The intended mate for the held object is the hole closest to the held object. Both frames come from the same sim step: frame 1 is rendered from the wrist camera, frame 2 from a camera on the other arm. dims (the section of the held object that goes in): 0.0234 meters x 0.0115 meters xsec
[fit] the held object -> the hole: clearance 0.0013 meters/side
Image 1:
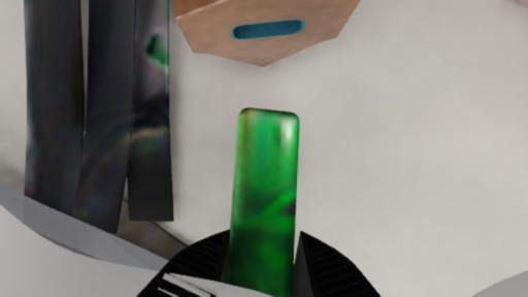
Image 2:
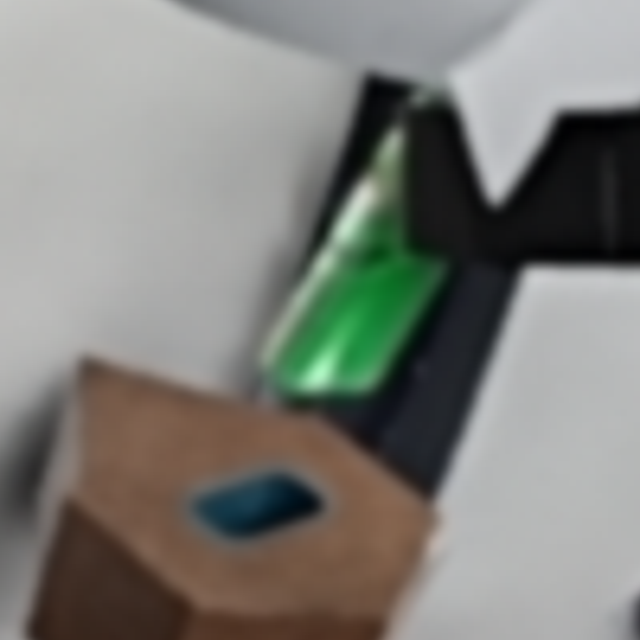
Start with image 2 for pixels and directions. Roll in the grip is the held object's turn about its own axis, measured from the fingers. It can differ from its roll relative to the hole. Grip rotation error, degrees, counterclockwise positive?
-7°
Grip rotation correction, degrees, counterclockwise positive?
+7°
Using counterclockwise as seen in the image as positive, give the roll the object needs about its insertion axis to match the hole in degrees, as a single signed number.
7
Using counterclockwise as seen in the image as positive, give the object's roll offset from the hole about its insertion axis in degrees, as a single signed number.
-7
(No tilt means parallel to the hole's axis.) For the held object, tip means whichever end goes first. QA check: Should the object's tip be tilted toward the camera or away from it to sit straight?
The tip should be tilted 6° away from the camera.
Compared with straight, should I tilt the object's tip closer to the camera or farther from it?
Farther from the camera.
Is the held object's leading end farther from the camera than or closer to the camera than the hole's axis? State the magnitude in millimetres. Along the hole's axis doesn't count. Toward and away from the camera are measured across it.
Farther, 2.5 mm
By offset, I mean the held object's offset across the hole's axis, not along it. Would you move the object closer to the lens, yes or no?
Yes
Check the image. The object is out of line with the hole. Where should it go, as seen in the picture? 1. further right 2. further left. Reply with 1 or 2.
2
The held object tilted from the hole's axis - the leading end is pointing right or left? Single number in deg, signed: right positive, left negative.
-11
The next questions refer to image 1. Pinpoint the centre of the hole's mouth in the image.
(267, 29)
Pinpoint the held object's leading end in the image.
(269, 110)
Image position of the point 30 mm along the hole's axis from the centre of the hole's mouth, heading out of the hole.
(277, 108)
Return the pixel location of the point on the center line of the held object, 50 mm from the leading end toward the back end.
(259, 248)
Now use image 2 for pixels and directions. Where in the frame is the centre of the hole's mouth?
(259, 505)
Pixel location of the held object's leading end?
(311, 381)
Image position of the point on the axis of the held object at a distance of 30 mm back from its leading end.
(385, 261)
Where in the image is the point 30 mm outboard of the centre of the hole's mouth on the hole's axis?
(298, 388)
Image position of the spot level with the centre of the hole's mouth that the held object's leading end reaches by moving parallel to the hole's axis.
(271, 500)
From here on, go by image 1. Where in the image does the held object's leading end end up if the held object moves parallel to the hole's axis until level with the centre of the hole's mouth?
(259, 30)
